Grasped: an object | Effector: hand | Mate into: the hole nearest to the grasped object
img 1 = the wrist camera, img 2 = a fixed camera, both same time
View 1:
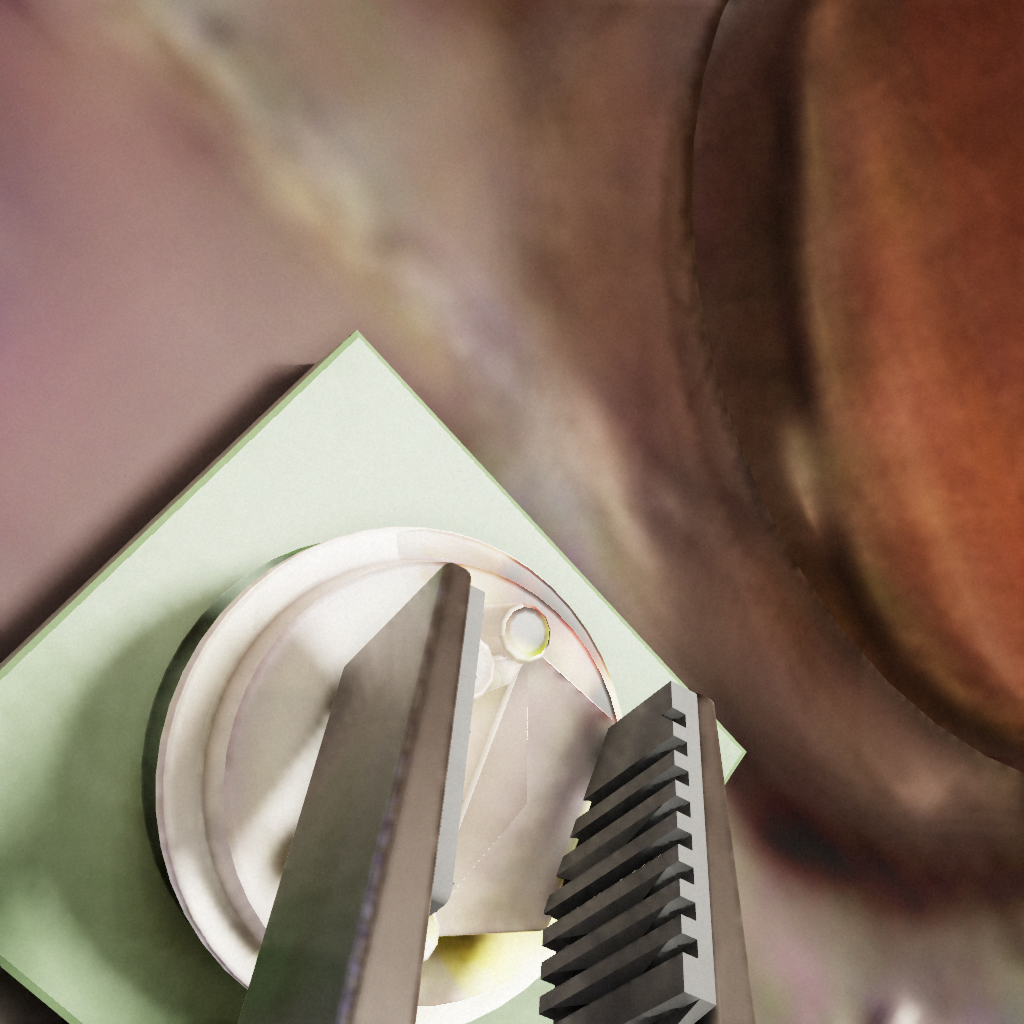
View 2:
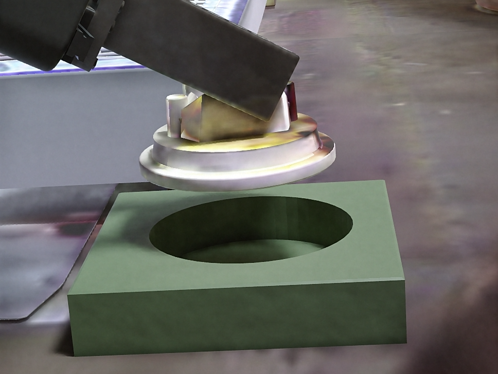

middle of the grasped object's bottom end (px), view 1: (404, 772)
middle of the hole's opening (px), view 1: (374, 762)
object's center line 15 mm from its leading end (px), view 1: (449, 778)
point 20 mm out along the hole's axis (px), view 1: (425, 767)
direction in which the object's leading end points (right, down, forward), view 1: [-0.46, 0.14, 0.88]
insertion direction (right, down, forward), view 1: [-0.46, 0.15, 0.88]
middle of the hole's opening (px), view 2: (250, 227)
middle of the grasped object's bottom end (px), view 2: (237, 163)
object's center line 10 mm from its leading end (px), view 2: (235, 134)
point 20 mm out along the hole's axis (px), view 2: (246, 171)
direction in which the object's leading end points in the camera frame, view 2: [0.07, 0.95, 0.29]
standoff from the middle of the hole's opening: 22.5 mm
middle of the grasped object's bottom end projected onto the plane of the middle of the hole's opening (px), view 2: (242, 225)
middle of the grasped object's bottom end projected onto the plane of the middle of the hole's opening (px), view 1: (349, 766)

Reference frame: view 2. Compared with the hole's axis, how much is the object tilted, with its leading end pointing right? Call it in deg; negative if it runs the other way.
0

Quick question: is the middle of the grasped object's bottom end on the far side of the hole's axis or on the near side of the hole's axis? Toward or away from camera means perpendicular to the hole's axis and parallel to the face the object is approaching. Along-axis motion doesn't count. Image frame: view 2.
far side

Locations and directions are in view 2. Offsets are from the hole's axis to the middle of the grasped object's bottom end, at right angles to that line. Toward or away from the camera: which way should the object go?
Toward the camera
